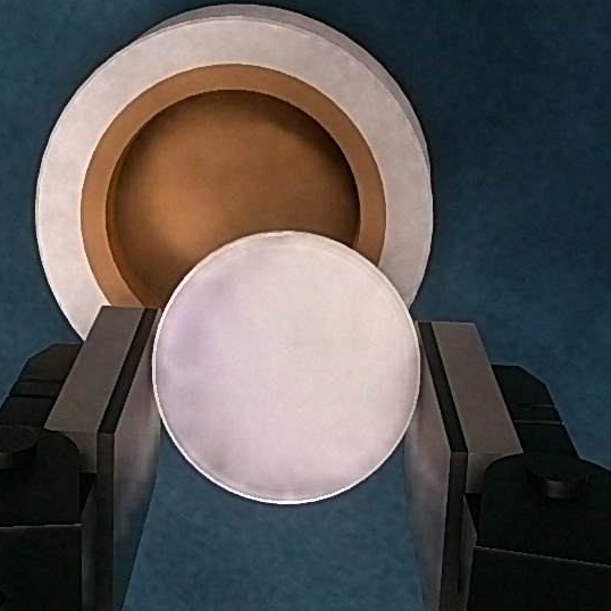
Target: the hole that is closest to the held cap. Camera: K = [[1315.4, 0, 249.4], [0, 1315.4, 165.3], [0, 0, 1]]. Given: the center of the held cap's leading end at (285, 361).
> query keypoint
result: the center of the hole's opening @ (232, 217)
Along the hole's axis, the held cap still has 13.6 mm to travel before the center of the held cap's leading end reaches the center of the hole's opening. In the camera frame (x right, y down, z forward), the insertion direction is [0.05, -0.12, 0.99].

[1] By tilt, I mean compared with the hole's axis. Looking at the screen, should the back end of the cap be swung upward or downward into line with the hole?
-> downward
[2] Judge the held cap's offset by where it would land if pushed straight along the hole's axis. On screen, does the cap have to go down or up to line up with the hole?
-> Up
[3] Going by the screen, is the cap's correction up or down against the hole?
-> The correction is up on the screen.
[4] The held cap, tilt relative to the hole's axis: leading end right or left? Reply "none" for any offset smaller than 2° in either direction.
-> none
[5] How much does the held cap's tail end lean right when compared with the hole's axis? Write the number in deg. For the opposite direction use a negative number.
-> +1.5
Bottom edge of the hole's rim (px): (232, 342)
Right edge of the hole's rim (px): (360, 218)
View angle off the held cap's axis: 1.7°
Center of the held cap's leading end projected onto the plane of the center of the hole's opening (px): (287, 334)
